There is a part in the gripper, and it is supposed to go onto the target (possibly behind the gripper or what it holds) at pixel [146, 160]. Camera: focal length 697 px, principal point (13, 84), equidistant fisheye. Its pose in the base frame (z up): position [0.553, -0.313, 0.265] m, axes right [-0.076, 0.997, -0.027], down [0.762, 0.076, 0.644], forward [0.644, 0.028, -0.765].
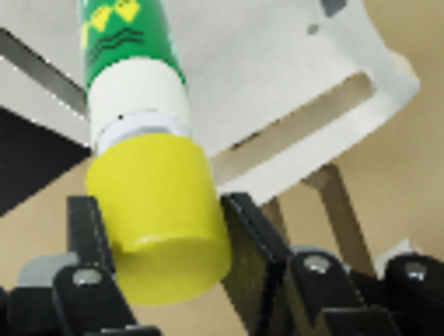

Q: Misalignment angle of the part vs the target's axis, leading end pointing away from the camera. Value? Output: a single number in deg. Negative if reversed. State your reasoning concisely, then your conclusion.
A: Leading end at (147, 175)
20 mm back along its center line: (161, 241)
If it were straight, that would be at (156, 239)
The difference has a component of 3.4 px away from the camera
At about 2.56 px/mm, that's 3.4 / 2.56 = 1.3 mm
Its rear end leans asin(1.3 / 20) = 4° that way, so its leading end points towards the camera
Answer: -4
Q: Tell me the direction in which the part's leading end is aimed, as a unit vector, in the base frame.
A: [-0.05, -0.07, -1.00]
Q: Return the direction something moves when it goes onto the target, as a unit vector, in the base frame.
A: [0.00, 0.00, -1.00]
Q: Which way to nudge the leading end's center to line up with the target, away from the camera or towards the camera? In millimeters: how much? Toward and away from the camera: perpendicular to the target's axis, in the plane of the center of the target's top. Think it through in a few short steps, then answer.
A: Leading end at (147, 175), target at (146, 160)
Gap along the axis ≈ 7.1 mm
Pushed straight on, it lands at (144, 154)
Its miss has a component of 6.3 px towards the camera
Scale that way ≈ 2.66 px/mm
Offset = 6.3 / 2.66 = 2.4 mm
Answer: Away, 2.4 mm
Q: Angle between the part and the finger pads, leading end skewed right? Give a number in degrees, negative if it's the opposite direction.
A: -2
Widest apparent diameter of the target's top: 94 px
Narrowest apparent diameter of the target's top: 64 px
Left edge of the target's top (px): (99, 168)
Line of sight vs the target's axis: 47 deg
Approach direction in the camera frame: [0.03, -0.64, 0.76]
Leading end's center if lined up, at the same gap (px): (149, 181)
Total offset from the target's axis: 2.4 mm
